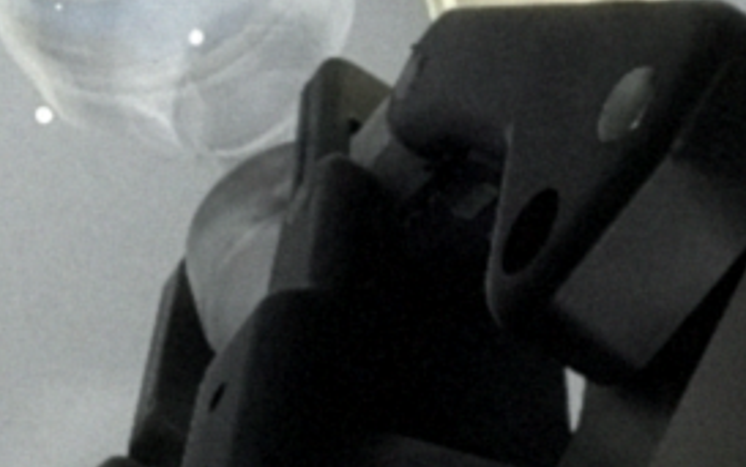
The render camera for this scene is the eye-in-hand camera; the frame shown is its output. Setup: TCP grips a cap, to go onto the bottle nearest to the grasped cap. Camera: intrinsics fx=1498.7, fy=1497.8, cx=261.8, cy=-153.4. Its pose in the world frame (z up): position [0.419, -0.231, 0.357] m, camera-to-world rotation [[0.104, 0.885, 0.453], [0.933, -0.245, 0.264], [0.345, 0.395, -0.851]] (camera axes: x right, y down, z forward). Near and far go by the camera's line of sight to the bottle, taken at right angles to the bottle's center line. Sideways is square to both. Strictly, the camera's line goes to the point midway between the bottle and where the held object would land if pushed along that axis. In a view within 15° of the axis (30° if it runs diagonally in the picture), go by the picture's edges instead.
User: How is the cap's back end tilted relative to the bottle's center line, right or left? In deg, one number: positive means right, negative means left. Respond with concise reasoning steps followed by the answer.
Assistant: Leading end at (299, 232)
10 mm back along its center line: (320, 285)
If it were straight, that would be at (330, 283)
The difference has a component of 8.9 px left
At about 8.43 px/mm, that's 8.9 / 8.43 = 1.1 mm
Its back end leans asin(1.1 / 10) = 6° that way, so its leading end points right
Answer: -6

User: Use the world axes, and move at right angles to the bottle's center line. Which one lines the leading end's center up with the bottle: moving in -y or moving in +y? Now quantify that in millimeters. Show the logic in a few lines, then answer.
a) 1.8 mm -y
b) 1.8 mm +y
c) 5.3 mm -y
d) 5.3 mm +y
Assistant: Move right ≈ 4.3 mm, along [-0.33, 0.95, 0.00]
Move away from the camera ≈ 3.8 mm, along [0.95, 0.33, 0.00]
y: 4.3 × 0.95 + 3.8 × 0.33 = 5.3 mm
Answer: d

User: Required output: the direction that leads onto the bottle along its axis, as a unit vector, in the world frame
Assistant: [0.00, 0.00, -1.00]

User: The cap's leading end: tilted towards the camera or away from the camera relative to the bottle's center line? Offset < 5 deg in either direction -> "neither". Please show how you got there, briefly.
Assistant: If it were straight, the cap would be seen about 44° from end-on
It's seen about 42° from end-on
Its back end leans 44 - 42 = 2° towards the camera, so its leading end points away from the camera
Answer: neither

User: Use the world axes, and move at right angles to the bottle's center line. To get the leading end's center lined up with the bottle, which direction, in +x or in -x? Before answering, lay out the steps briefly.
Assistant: Move right ≈ 4.3 mm, along [-0.33, 0.95, 0.00]
Move away from the camera ≈ 3.8 mm, along [0.95, 0.33, 0.00]
x: 4.3 × -0.33 + 3.8 × 0.95 = 2.2 mm
Answer: +x

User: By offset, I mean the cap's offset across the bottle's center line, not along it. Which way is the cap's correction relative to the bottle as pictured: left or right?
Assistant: Right

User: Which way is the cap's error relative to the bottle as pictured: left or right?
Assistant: Left

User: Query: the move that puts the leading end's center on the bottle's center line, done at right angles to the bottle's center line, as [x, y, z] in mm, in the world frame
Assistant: [2.2, 5.3, 0.0]

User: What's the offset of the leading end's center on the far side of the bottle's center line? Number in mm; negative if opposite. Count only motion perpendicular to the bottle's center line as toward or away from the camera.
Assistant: -3.8

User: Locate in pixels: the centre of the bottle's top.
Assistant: (275, 131)

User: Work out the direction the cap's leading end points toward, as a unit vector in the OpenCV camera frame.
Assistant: [-0.23, -0.41, 0.88]

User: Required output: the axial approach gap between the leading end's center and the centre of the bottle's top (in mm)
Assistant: 23.0 mm

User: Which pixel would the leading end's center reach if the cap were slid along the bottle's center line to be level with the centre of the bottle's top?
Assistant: (238, 130)
